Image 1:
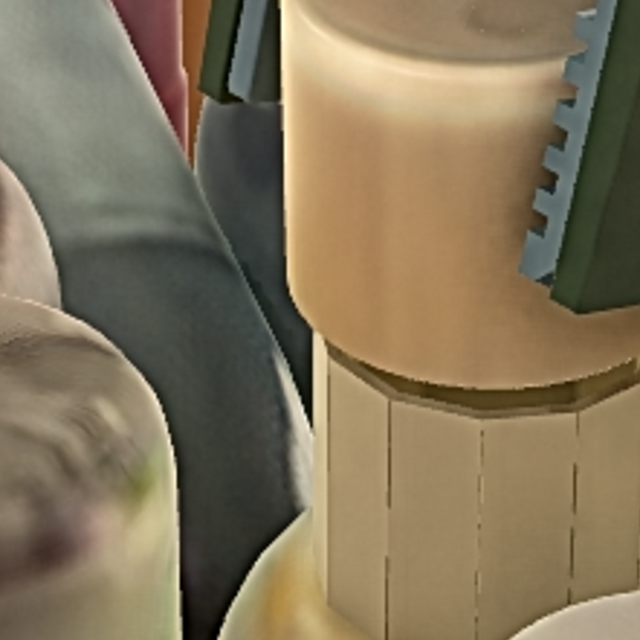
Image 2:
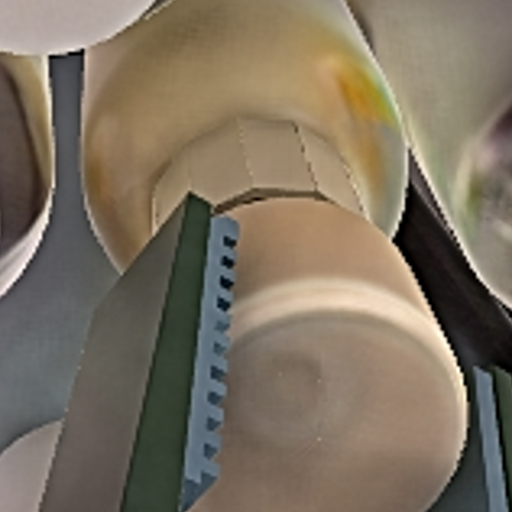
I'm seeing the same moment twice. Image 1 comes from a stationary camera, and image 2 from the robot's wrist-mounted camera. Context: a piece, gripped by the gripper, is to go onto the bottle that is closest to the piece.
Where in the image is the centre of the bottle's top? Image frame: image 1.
(494, 317)

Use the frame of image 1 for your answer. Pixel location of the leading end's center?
(495, 269)

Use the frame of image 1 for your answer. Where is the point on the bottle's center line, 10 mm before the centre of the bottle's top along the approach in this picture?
(497, 226)

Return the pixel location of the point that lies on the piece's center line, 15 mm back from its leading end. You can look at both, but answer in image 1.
(493, 133)

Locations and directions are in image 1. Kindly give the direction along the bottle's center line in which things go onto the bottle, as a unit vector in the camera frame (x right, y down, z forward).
[0.02, 0.88, 0.47]

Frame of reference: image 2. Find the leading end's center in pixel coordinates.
(282, 327)

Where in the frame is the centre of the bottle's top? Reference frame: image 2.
(275, 297)

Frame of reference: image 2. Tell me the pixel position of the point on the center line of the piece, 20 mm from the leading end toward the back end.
(304, 393)

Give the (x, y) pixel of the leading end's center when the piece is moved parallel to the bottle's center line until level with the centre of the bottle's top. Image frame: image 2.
(280, 317)

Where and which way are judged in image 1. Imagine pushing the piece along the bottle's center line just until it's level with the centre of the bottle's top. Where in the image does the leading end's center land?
(494, 298)

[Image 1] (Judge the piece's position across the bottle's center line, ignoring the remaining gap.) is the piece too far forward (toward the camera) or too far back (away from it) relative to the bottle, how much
too far back, 3 mm

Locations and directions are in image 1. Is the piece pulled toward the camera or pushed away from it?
pushed

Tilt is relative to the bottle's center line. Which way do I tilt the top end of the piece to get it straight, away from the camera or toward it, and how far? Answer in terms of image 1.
Away from the camera, 2 degrees

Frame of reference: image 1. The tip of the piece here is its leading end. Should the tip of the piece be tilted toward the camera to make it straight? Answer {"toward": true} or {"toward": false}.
{"toward": true}

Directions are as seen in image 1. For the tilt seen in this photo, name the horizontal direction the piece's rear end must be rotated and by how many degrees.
Right, 3°

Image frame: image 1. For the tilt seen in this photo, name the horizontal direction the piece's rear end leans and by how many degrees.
Left, 3°

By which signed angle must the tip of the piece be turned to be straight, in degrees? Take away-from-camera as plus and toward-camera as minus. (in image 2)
-2°

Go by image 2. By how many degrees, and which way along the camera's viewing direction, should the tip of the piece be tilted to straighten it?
2° toward the camera
